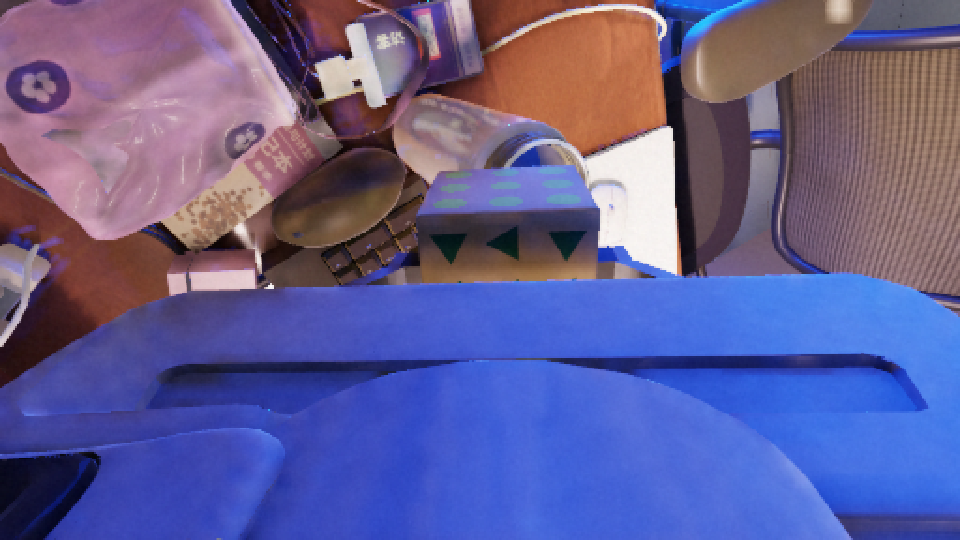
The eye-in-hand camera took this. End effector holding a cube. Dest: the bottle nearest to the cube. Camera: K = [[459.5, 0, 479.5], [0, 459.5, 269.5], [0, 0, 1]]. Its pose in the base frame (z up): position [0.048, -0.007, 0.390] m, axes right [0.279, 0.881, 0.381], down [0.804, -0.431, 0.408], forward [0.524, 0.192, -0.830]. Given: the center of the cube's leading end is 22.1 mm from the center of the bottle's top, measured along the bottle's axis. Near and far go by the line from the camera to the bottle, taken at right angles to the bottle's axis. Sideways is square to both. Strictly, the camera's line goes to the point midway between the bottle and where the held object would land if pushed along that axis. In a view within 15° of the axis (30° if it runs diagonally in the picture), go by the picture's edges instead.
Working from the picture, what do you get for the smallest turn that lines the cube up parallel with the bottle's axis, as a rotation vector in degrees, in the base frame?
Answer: [-24, 8, 0]

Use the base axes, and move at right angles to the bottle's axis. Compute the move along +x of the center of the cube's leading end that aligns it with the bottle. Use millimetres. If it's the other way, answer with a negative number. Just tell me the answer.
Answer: 2.7

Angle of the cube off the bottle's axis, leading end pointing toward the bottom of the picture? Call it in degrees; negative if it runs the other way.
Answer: -14

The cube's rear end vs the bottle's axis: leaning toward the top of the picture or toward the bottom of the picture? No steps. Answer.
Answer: down

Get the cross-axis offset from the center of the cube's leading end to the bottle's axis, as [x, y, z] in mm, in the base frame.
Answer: [2.7, 31.3, 0.0]

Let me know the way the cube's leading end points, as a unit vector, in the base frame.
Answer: [0.13, 0.40, -0.91]

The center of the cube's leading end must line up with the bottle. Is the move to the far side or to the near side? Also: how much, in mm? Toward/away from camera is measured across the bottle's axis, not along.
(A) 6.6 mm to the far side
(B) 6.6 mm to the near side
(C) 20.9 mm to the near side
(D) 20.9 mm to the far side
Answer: D

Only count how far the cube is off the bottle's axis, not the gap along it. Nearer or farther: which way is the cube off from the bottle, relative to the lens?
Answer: Nearer

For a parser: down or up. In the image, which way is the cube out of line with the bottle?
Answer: down

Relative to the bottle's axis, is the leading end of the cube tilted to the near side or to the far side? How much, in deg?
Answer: far side, 21 deg

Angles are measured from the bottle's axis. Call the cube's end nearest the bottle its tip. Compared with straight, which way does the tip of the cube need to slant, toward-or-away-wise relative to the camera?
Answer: Toward the camera

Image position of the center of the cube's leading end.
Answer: [507, 231]

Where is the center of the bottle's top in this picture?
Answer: [544, 194]

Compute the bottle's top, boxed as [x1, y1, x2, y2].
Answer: [494, 139, 590, 245]

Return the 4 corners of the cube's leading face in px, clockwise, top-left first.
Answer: [437, 169], [575, 163], [570, 286], [448, 290]

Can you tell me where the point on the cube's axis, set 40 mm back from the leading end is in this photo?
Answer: [508, 271]

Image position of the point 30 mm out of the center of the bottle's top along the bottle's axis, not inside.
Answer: [578, 213]

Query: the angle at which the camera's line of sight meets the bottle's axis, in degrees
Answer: 35 deg

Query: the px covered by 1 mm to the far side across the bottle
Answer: 1.7

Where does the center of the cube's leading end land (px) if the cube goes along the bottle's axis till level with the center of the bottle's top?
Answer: [487, 216]

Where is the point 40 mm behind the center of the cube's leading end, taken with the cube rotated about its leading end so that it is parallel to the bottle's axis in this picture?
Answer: [554, 268]
